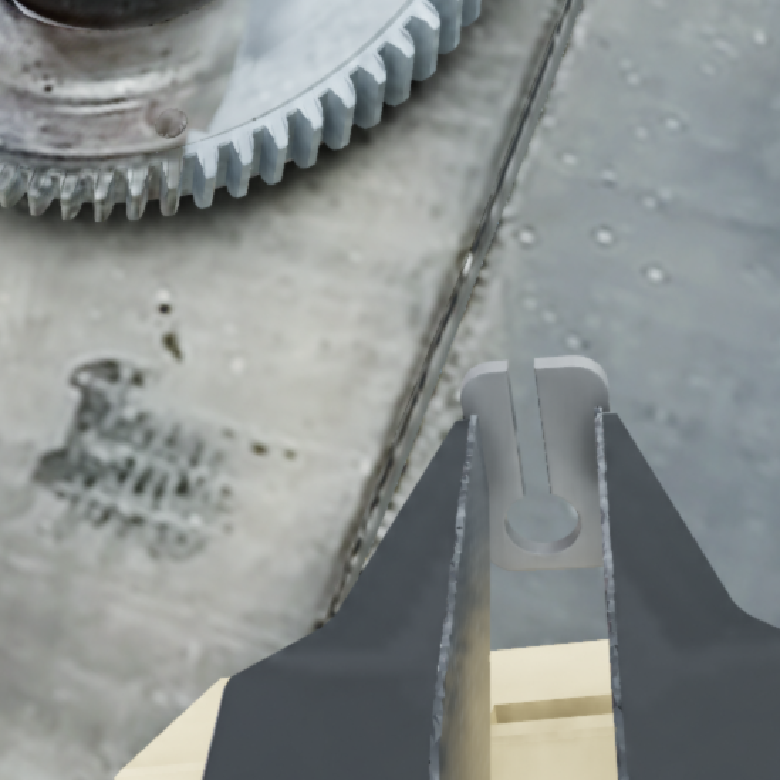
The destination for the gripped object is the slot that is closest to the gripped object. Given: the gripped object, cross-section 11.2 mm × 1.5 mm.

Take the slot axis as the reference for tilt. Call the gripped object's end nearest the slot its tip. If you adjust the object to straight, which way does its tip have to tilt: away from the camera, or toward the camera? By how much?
Toward the camera, 28 degrees
